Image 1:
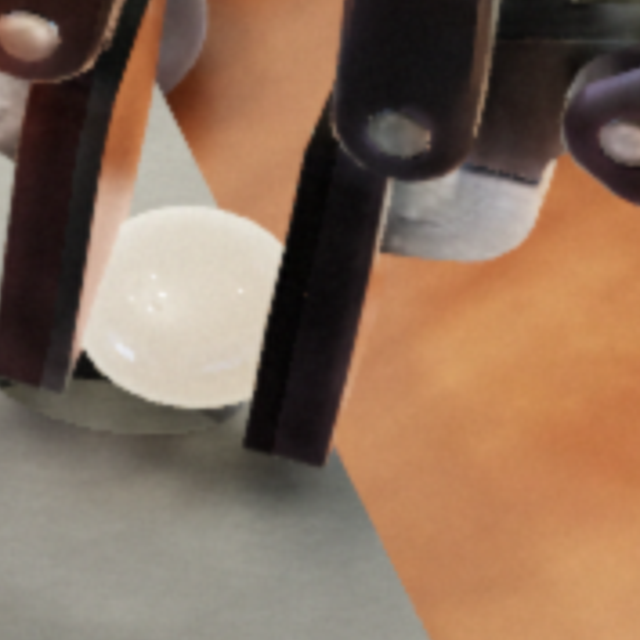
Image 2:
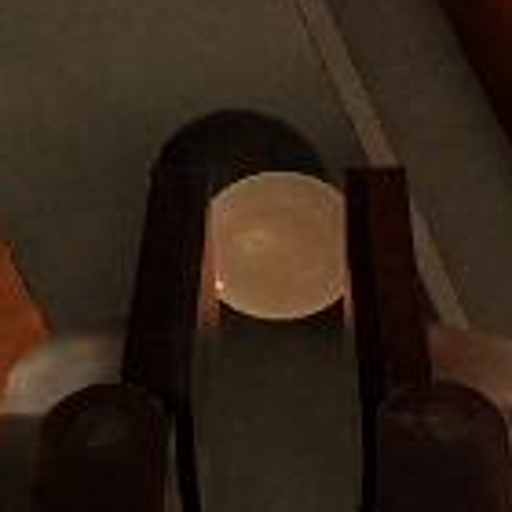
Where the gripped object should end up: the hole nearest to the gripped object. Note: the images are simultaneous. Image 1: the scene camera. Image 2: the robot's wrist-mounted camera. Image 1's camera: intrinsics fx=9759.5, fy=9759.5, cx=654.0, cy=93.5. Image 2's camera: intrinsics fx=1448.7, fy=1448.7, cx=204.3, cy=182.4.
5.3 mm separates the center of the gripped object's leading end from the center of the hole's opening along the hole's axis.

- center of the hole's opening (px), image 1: (114, 374)
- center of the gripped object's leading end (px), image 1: (185, 340)
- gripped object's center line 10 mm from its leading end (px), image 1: (199, 258)
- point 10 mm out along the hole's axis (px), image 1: (132, 267)
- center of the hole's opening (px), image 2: (236, 197)
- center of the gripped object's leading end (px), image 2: (279, 225)
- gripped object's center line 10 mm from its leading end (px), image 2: (278, 279)
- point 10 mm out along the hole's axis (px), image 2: (227, 220)
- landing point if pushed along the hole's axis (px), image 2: (283, 213)
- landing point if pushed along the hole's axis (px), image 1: (175, 397)
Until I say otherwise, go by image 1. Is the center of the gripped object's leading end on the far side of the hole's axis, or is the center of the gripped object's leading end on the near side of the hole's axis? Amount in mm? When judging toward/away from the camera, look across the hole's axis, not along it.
2.6 mm to the near side
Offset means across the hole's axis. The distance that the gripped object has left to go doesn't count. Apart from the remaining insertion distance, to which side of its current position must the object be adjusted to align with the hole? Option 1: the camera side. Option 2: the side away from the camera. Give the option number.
2
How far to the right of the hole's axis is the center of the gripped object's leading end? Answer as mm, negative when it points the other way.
5.4
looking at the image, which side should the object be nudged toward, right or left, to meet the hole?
left
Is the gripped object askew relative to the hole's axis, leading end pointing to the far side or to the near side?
far side
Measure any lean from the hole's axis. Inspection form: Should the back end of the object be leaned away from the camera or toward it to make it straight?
The back end should be leaned 21° away from the camera.
